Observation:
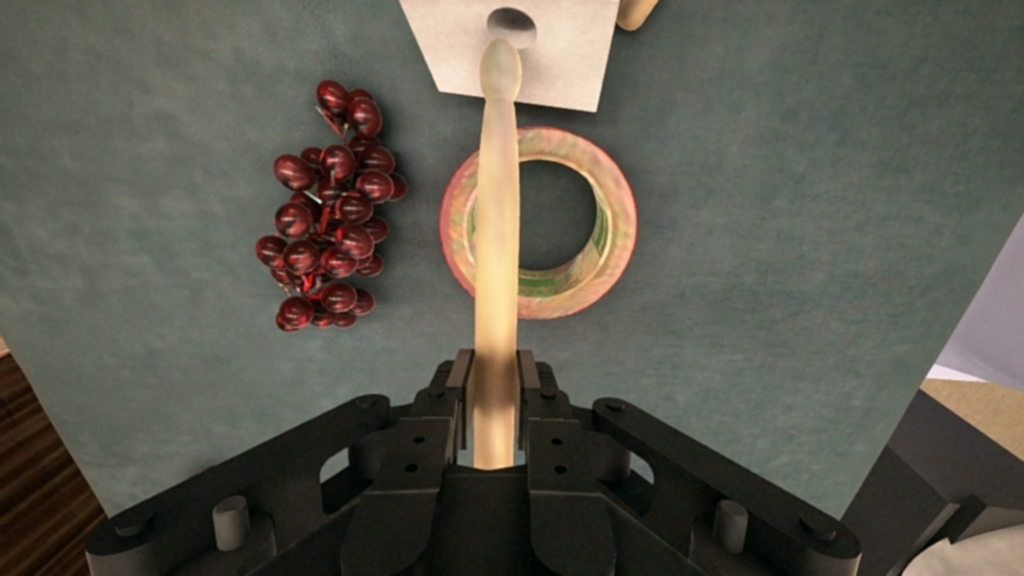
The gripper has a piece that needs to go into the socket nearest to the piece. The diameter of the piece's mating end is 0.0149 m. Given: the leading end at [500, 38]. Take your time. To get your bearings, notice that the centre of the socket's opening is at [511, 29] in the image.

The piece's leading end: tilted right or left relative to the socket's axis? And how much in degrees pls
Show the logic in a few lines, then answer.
Leading end at [500, 38]
50 mm back along its center line: [498, 186]
If it were straight, that would be at [470, 173]
The difference has a component of 30.8 px right
At about 2.87 px/mm, that's 30.8 / 2.87 = 10.7 mm
Its rear end leans asin(10.7 / 50) = 12° that way, so its leading end points left
=> 12° left

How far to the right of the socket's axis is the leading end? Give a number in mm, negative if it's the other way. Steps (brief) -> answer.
Leading end at [500, 38], socket at [511, 29]
Gap along the axis ≈ 4.6 mm
Pushed straight in, it lands at [503, 26]
Its miss has a component of 8.9 px left
Scale that way ≈ 2.91 px/mm
Offset = 8.9 / 2.91 = 3.1 mm
=> -3.1

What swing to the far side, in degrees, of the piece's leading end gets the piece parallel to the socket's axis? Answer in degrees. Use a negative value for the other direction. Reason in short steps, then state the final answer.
If it were straight, the piece would be seen about 52° from end-on
It's seen about 66° from end-on
Its rear end leans 66 - 52 = 14° to the far side, so its leading end points to the near side
=> 14
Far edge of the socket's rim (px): [507, 47]
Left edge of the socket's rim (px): [486, 20]
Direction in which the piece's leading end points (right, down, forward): [0.02, -0.99, -0.17]
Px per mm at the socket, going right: 2.9
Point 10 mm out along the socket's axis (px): [506, 55]
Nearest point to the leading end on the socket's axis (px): [509, 41]
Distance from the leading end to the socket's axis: 3.0 mm
